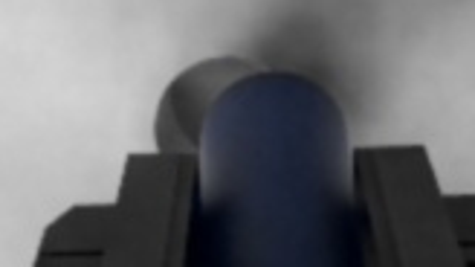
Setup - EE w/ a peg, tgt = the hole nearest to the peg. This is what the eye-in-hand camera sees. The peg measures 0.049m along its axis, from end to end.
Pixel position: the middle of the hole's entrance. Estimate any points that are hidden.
[229, 130]

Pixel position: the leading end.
[274, 138]

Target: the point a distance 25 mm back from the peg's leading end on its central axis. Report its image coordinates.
[279, 255]

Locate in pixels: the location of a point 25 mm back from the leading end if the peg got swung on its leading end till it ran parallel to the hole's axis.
[257, 221]

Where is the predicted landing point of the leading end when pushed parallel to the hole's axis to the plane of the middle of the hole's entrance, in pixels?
[276, 128]

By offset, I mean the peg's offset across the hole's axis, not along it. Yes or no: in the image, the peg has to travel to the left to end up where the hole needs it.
Yes

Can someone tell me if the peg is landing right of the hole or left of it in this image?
It's landing right of it.

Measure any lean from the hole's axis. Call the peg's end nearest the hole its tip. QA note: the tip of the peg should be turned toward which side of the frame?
Right

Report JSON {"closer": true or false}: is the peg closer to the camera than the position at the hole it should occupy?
{"closer": true}

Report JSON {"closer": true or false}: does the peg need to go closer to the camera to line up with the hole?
{"closer": false}

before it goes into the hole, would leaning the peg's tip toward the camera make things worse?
yes

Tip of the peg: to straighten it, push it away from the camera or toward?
Away
